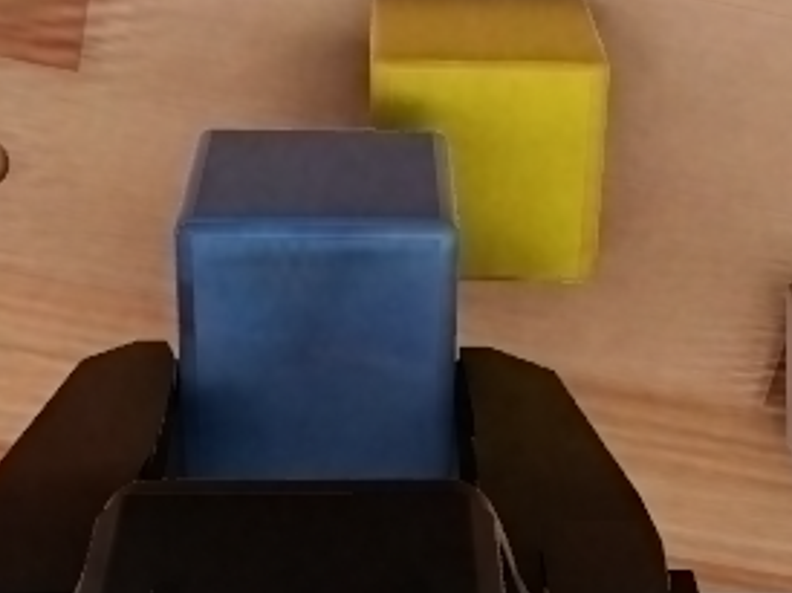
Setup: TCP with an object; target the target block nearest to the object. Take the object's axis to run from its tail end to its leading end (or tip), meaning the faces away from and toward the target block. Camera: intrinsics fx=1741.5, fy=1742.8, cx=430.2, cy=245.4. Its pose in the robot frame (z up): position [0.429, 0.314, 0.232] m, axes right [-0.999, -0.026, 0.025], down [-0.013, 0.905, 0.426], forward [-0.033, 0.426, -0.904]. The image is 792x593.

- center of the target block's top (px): (487, 177)
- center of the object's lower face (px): (323, 354)
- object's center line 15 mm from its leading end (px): (321, 416)
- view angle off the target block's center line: 23°
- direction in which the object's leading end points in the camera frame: [-0.03, -0.42, 0.91]
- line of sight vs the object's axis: 29°
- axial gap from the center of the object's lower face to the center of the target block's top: 12.1 mm
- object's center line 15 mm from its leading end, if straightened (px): (319, 417)
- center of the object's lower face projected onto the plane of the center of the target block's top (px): (326, 309)
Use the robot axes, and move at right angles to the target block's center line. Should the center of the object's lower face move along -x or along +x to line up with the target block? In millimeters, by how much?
20.1 mm -x
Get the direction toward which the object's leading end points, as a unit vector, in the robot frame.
[0.01, 0.01, -1.00]
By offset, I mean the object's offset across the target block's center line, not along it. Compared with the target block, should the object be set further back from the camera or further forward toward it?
Further forward
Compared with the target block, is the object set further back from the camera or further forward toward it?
Further back
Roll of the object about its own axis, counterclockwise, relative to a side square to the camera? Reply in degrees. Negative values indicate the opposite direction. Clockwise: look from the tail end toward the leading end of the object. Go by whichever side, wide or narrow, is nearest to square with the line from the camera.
3
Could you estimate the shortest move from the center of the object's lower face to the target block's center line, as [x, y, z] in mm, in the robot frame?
[-20.1, -19.0, 0.0]
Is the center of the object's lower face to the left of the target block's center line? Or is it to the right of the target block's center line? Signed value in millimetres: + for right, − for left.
-21.0
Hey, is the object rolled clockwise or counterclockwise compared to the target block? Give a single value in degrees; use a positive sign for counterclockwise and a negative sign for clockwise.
0
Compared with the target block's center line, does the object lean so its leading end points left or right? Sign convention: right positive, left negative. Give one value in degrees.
0
